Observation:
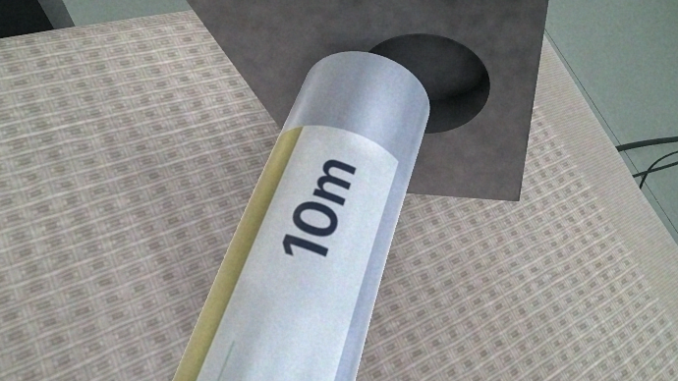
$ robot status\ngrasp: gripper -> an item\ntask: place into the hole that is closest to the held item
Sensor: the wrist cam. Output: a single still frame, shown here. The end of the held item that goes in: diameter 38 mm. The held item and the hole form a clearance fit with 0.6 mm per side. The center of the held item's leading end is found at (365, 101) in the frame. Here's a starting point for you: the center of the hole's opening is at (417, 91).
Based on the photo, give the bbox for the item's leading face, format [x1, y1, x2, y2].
[306, 47, 430, 141]
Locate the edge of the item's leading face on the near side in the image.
(376, 49)
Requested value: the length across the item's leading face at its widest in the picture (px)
128
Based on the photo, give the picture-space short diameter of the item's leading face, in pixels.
90
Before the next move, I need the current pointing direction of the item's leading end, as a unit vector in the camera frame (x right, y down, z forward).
[0.33, -0.87, 0.36]
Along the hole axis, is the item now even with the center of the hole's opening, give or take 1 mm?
no
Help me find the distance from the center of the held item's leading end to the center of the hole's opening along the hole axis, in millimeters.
8.0
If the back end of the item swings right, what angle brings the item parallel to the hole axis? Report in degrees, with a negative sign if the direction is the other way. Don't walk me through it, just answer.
0.9
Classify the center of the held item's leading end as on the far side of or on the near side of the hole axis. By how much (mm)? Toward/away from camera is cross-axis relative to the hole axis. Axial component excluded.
0.5 mm to the far side
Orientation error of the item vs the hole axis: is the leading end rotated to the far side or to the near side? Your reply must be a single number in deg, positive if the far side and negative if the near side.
0.4
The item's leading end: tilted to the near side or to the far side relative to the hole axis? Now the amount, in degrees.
0.4 degrees to the far side
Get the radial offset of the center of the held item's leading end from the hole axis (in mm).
13.9
